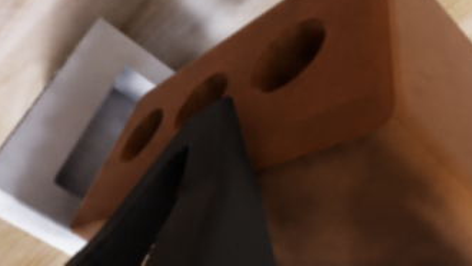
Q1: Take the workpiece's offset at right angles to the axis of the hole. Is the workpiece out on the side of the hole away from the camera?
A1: No
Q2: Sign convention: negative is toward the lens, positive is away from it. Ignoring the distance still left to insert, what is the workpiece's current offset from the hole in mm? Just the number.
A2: -7.9
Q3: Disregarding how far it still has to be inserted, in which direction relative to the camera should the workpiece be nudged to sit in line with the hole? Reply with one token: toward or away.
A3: away
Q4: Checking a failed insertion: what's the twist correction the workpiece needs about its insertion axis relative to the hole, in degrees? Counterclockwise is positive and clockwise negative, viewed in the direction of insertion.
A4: 1.7°
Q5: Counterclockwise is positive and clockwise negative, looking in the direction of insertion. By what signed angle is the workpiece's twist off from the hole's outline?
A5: -1.7°
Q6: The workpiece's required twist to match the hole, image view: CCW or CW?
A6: CCW
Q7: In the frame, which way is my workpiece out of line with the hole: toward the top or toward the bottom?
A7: bottom
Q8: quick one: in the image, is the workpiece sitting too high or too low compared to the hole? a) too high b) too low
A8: b
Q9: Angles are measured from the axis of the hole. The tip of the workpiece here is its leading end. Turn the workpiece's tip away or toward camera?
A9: away
